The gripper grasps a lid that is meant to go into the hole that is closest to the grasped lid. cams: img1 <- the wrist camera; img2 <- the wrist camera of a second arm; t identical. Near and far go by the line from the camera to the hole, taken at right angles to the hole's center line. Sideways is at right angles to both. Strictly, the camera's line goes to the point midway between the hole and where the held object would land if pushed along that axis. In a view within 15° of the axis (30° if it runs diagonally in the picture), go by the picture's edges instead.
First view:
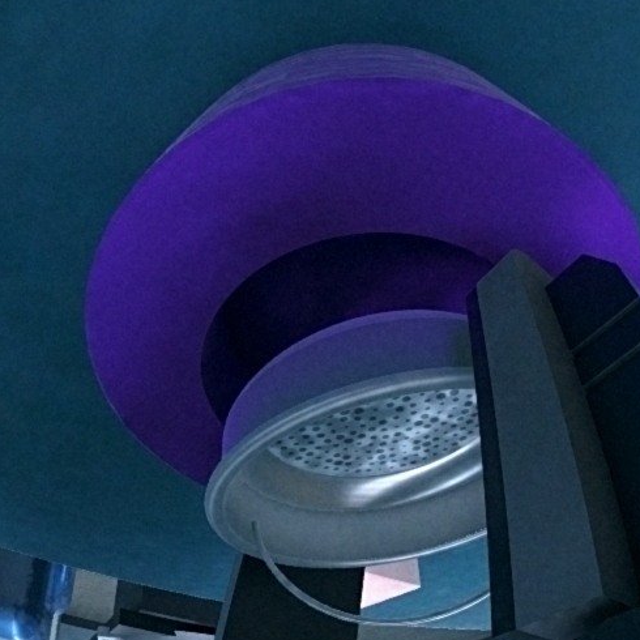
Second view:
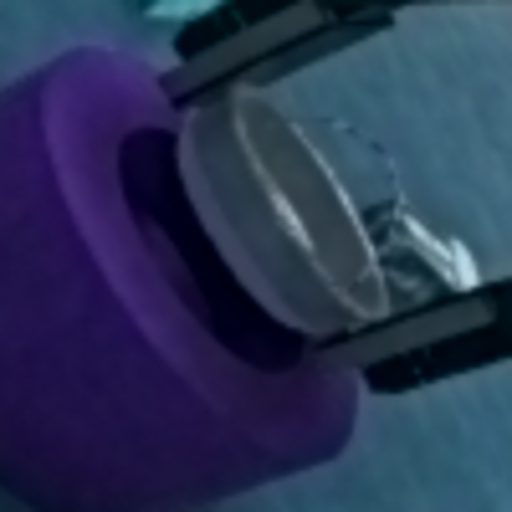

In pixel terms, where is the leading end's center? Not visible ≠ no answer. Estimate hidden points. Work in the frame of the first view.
(386, 411)

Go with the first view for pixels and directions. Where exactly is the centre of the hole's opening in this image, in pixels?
(375, 387)

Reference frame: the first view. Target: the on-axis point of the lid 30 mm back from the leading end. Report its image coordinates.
(432, 614)

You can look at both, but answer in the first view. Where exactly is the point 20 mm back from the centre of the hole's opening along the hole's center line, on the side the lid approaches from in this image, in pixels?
(386, 501)

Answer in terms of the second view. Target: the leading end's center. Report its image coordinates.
(239, 232)

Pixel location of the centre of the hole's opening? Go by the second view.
(216, 247)

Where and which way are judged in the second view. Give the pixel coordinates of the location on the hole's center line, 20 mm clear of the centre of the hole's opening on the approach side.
(311, 207)

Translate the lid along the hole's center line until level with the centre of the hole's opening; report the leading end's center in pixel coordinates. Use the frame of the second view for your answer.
(214, 242)

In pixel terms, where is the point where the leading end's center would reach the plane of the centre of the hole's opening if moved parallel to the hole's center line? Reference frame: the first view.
(383, 385)

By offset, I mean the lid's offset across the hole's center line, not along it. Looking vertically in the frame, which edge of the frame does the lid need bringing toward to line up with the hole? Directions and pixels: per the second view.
The bottom edge

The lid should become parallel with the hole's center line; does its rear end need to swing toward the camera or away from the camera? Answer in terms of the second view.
Toward

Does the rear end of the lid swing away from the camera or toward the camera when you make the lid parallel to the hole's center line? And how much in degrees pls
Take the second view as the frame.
Toward, 7°
